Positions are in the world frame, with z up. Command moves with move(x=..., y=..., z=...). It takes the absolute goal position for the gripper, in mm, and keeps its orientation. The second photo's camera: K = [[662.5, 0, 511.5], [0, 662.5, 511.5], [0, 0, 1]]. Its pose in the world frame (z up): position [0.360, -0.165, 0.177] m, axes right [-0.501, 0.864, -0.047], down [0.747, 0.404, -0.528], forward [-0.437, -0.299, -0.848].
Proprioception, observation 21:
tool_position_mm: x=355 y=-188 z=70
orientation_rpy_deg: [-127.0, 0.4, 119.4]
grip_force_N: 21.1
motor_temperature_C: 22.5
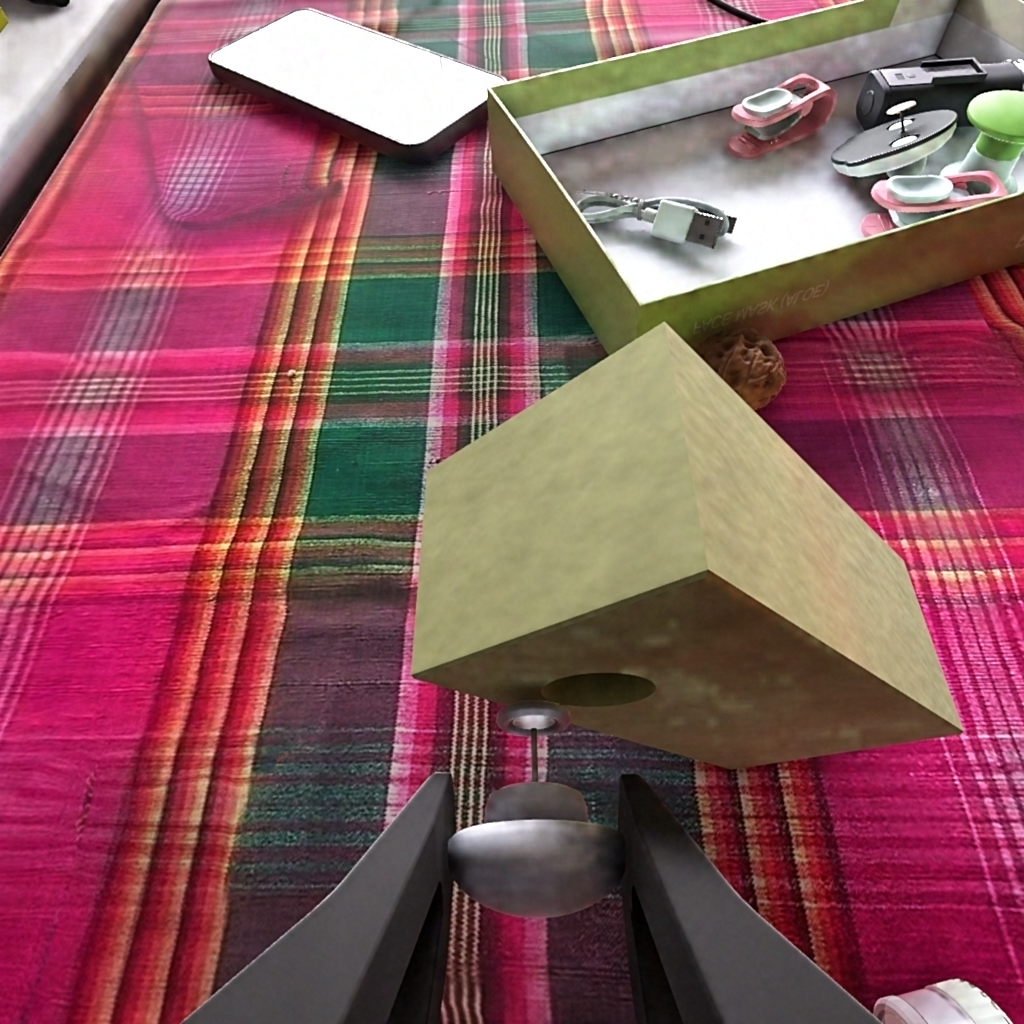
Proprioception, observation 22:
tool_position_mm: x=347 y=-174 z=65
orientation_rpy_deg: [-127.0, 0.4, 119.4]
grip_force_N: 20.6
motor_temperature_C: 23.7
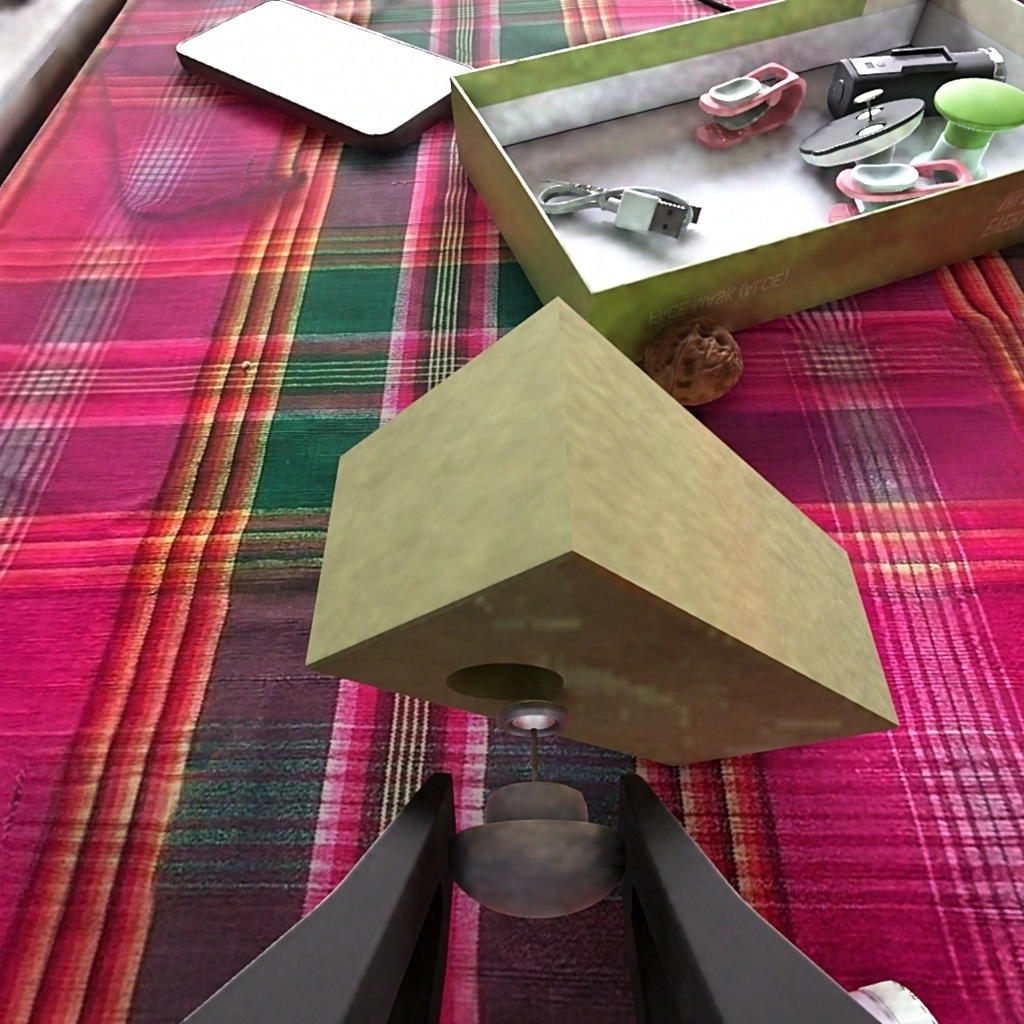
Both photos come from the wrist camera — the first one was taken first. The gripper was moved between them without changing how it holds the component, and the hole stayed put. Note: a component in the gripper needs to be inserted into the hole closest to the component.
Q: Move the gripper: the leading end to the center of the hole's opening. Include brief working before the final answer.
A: Now at x=347 y=-174 z=65
Move by x=0 y=-5 z=6
x: 347 + 0 = 347
y: -174 - 5 = -179
z: 65 + 6 = 71
=> move(x=347, y=-179, z=71)

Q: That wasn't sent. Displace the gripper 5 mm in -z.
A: move(x=347, y=-174, z=60)
